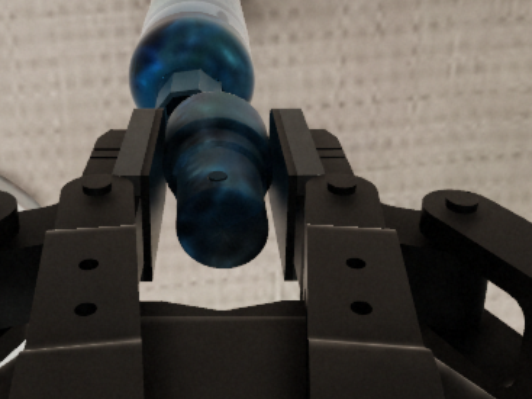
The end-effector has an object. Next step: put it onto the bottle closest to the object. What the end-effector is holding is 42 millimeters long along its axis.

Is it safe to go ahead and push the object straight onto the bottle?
Not yet. Shift the object 6.9 mm to the left and 2.3 mm away from the viewer. Then guide it straight on.
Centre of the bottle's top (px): (189, 123)
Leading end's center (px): (216, 137)
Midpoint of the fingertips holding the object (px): (217, 159)
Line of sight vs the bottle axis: 22 deg
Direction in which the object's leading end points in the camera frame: [-0.01, -0.35, 0.93]
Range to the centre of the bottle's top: 18.3 cm
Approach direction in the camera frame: [-0.01, -0.34, 0.94]
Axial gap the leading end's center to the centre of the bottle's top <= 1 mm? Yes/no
No
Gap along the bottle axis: 14.1 mm
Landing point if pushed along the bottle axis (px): (216, 115)
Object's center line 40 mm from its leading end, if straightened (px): (218, 222)
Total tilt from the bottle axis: 1 deg
